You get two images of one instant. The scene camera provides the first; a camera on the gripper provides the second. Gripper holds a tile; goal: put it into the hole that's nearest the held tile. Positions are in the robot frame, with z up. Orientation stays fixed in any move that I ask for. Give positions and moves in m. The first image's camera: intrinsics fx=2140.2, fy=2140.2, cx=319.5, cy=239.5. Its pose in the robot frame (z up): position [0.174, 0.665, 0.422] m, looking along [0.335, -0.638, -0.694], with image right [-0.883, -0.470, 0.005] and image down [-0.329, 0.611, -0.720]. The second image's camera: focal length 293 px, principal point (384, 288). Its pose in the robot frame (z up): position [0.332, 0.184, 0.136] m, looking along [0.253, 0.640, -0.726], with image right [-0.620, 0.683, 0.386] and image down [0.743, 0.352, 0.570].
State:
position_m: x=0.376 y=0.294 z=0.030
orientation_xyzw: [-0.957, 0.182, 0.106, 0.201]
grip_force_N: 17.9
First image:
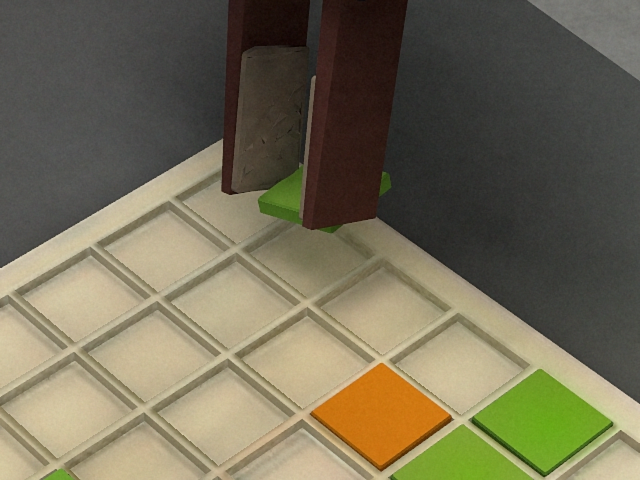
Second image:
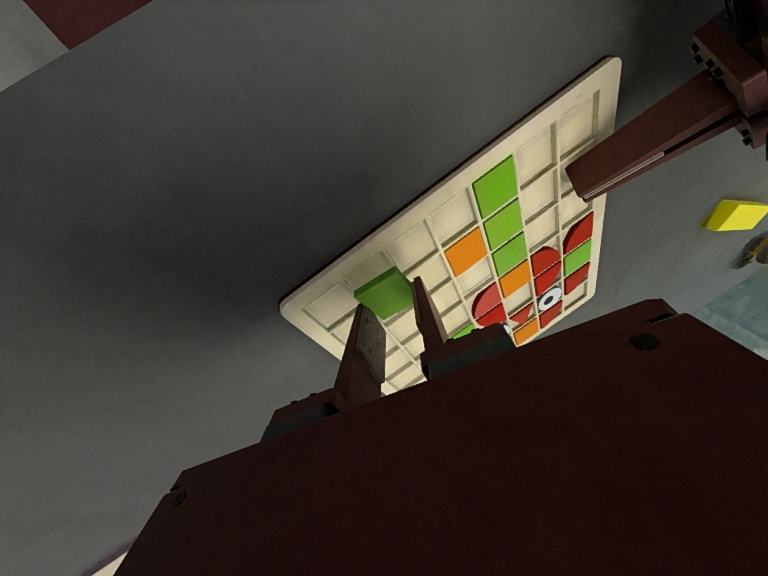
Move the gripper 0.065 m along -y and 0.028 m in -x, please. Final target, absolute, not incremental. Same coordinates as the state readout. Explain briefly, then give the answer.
Now at x=0.376 y=0.294 z=0.030
Move by x=-0.028 y=-0.065 z=0.000
x: 0.376 - 0.028 = 0.348
y: 0.294 - 0.065 = 0.229
z: 0.030 + 0.000 = 0.030
=> x=0.348 y=0.229 z=0.030
